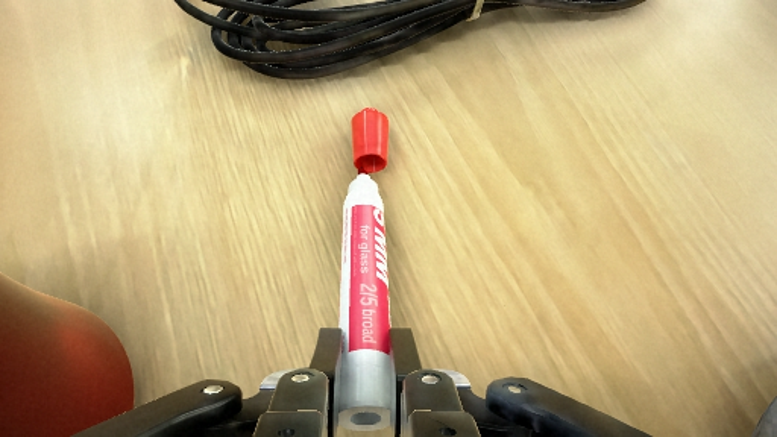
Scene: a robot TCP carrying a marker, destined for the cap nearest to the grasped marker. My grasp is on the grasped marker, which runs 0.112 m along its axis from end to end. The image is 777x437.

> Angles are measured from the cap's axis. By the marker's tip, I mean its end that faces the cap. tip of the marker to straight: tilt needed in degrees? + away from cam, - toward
-16°
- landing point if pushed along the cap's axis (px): [361, 165]
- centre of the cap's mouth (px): [370, 163]

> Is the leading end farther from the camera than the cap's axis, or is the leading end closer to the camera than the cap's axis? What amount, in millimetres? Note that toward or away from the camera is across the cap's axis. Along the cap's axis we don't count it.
2 mm farther
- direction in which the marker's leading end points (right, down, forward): [-0.04, -0.71, 0.70]
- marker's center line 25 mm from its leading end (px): [361, 208]
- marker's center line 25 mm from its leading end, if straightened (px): [361, 217]
